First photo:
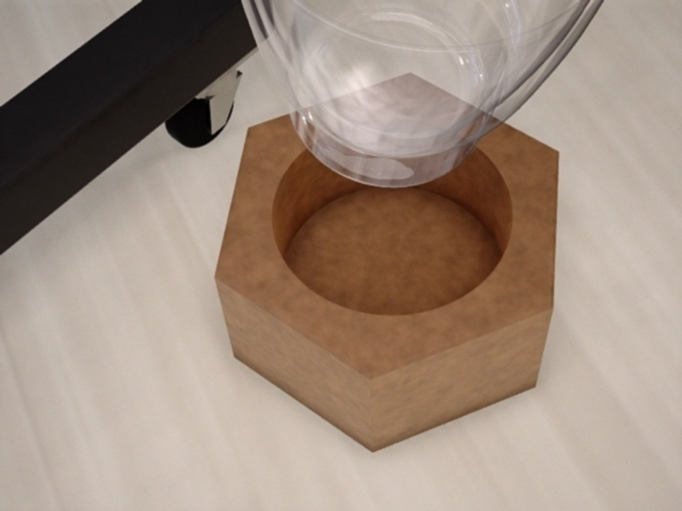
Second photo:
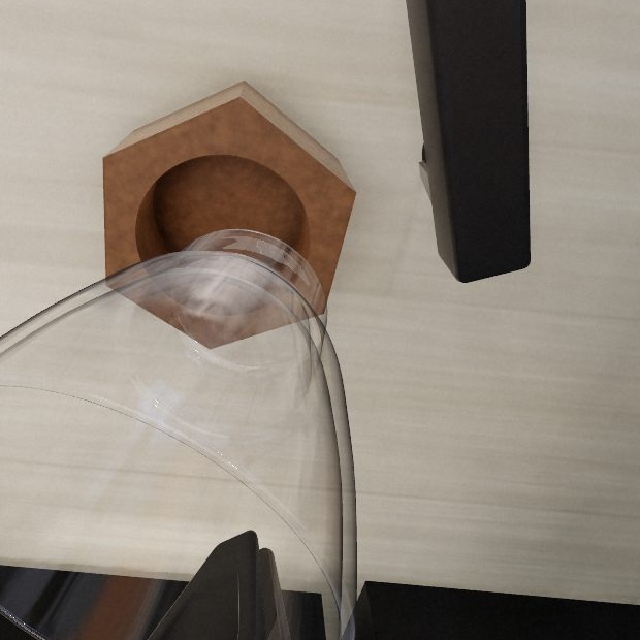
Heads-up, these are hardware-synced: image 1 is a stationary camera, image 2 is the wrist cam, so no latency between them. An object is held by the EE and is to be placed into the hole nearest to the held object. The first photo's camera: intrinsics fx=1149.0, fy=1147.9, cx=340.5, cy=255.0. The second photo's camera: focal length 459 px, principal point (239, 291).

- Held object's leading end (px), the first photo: (388, 96)
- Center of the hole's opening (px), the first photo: (391, 211)
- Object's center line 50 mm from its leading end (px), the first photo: (406, 4)
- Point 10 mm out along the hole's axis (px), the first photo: (391, 193)
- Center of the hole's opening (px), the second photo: (222, 242)
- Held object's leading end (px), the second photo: (245, 304)
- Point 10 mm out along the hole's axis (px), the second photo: (220, 252)
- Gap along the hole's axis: 41.4 mm
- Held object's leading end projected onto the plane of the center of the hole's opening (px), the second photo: (248, 255)
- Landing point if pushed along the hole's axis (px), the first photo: (389, 179)

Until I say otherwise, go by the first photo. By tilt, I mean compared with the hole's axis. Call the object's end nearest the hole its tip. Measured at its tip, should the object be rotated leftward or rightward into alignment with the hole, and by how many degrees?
Rightward, 5.5°

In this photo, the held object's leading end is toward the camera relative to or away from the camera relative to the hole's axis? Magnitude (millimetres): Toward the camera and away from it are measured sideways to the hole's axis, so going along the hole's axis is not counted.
Away, 13.1 mm

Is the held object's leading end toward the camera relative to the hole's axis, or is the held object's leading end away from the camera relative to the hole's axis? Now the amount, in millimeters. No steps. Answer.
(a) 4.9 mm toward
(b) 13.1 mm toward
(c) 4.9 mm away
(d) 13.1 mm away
d

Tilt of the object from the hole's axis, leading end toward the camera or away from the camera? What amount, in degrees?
Away, 12.3 degrees

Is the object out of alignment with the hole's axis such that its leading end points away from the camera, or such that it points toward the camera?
Away
